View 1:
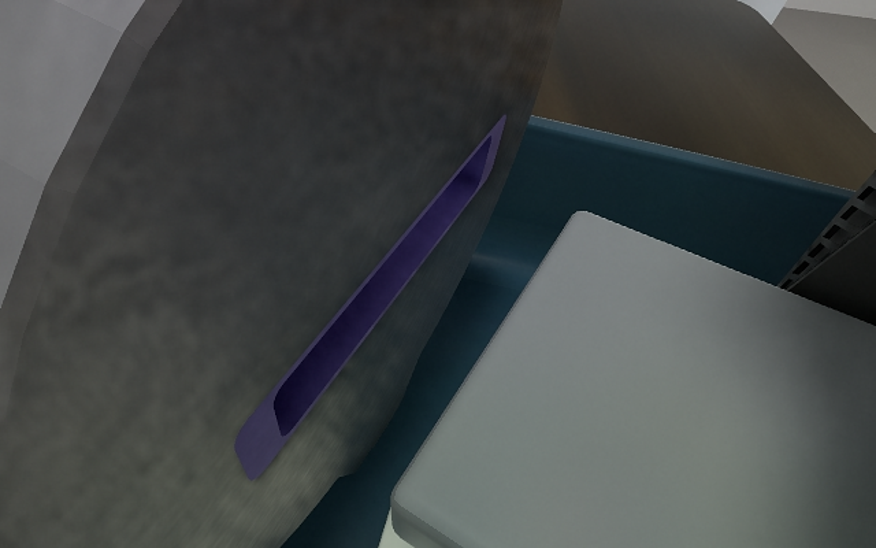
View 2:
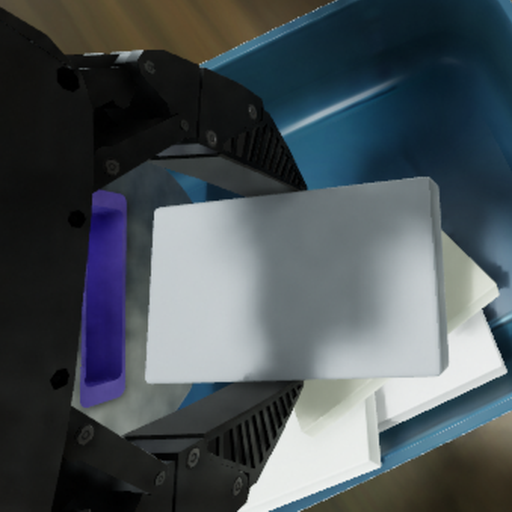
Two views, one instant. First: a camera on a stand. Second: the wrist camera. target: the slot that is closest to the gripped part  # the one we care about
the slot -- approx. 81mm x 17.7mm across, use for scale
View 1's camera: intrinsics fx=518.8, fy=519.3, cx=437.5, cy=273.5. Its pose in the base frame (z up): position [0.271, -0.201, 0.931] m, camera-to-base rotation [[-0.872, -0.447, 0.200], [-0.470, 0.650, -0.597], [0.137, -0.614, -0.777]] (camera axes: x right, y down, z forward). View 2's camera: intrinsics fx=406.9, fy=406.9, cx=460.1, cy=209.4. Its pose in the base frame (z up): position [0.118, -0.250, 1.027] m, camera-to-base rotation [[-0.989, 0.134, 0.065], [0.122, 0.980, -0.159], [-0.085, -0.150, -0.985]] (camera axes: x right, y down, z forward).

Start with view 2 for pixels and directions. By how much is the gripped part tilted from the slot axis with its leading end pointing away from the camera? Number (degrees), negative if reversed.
6
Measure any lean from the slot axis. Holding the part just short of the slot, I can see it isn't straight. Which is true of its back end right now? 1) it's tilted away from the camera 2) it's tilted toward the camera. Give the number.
2
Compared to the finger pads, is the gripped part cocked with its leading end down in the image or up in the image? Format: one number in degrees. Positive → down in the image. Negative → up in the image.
2
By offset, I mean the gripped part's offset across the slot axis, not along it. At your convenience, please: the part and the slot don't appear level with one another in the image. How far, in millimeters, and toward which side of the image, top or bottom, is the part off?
Toward the bottom, 3.4 mm
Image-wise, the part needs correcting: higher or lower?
Higher
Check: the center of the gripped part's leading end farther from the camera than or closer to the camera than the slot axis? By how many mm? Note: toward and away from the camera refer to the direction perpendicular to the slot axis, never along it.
farther, 5.0 mm
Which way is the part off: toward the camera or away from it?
Away from the camera, 5.0 mm.
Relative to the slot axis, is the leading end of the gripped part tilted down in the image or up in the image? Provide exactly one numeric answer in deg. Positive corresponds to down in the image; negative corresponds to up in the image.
-3
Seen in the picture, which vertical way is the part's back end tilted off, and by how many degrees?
Down, 3°
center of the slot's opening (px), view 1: (405, 261)
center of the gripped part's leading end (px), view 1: (497, 339)
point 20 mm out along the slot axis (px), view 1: (491, 305)
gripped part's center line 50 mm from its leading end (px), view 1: (756, 471)
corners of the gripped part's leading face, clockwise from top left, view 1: (576, 204), (561, 250), (386, 528), (383, 497)
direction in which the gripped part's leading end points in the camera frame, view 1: [-0.86, -0.41, 0.31]
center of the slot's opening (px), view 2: (105, 292)
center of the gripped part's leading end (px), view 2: (162, 292)
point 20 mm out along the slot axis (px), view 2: (145, 287)
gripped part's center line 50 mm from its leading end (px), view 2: (256, 285)
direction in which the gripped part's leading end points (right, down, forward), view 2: [-0.98, 0.10, 0.18]
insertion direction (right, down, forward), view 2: [-0.99, 0.13, 0.06]
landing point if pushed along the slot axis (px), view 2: (115, 298)
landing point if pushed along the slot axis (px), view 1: (395, 286)
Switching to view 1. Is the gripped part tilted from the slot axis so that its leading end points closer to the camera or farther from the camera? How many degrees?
farther, 7°
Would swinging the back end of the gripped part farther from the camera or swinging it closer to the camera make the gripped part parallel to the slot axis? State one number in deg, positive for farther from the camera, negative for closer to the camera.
7
